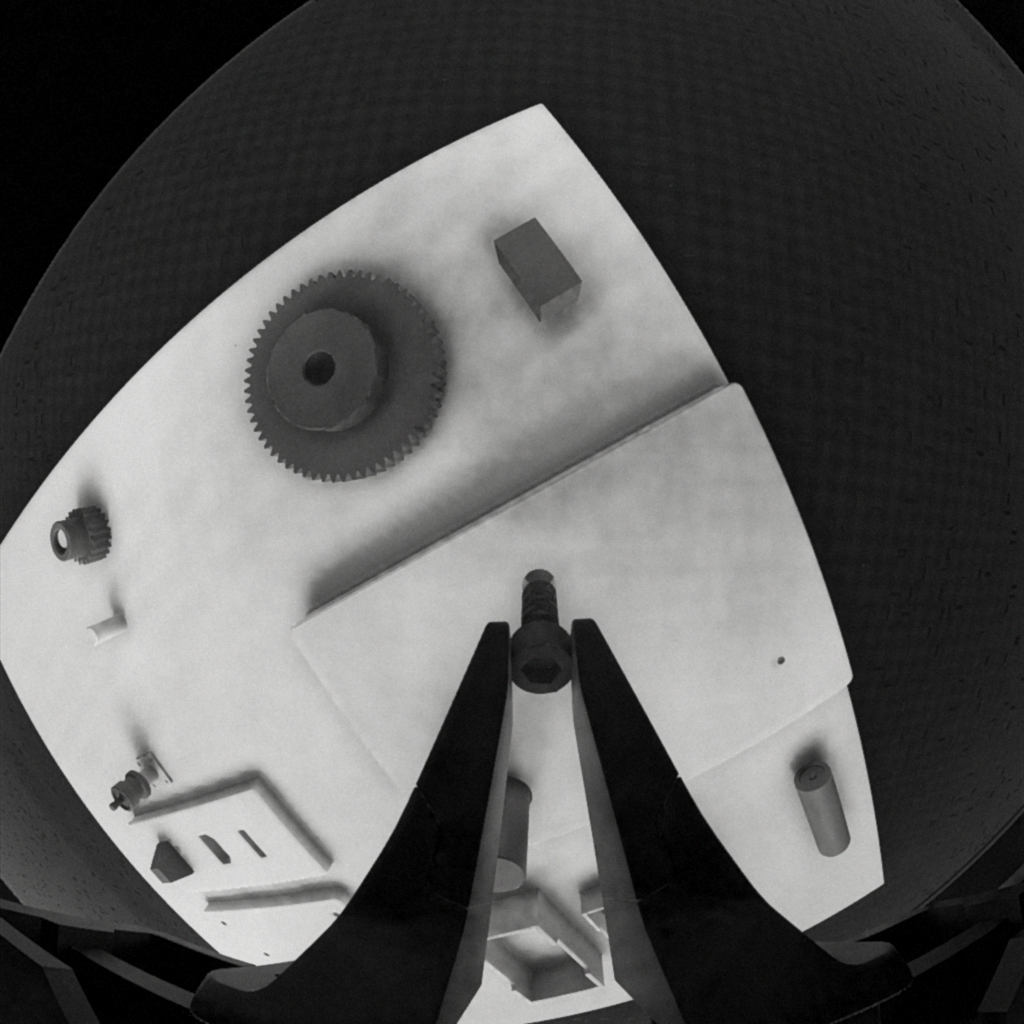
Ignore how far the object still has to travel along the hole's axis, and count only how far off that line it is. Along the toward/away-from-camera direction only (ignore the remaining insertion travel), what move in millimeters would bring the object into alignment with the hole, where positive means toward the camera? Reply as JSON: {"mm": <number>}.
{"mm": -2}
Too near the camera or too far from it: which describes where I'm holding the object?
Too near the camera.
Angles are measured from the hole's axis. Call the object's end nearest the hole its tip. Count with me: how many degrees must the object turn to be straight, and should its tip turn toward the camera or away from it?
14 degrees, away from the camera.
